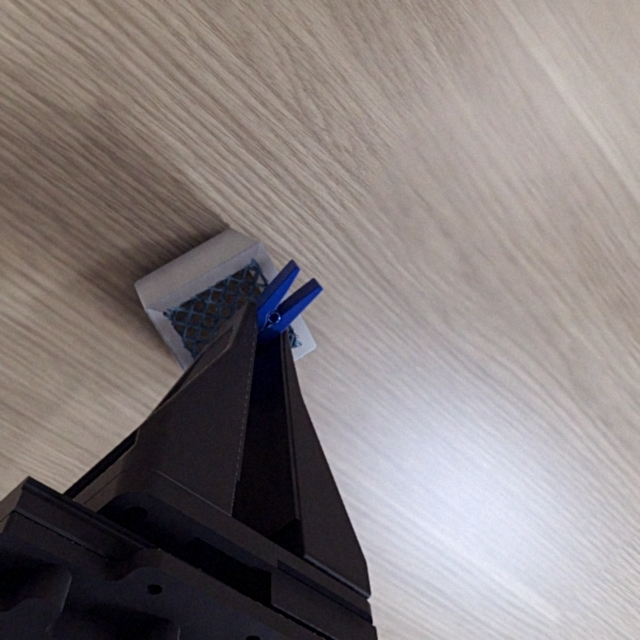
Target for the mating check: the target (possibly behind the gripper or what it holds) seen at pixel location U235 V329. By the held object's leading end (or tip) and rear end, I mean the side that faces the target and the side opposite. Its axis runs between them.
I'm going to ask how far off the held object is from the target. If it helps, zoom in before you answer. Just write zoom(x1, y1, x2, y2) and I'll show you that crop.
zoom(50, 90, 400, 440)
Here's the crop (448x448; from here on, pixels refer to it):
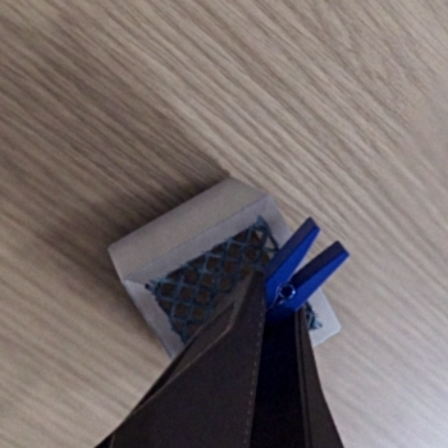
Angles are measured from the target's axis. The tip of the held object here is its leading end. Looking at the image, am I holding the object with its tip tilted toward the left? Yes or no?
No
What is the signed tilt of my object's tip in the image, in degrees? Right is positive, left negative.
6.7°
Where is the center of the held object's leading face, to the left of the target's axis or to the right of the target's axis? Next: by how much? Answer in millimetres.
right, 4.5 mm
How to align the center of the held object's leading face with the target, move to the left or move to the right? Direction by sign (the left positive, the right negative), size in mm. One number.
4.5
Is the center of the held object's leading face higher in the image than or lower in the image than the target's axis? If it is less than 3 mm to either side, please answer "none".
none
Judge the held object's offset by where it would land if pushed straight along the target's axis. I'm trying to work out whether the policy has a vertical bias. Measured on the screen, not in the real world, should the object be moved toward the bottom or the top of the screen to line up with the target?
Bottom
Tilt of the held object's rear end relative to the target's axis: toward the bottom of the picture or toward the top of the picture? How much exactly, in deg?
down, 7.4°
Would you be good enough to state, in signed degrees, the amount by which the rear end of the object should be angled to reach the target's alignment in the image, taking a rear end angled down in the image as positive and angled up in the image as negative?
-7.4°
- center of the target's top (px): (237, 305)
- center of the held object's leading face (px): (261, 301)
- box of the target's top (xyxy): [118, 190, 344, 416]
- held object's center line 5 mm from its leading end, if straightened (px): (266, 306)
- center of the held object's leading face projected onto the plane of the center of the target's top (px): (256, 296)
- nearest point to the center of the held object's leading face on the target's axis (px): (242, 310)
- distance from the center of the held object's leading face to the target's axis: 4.9 mm
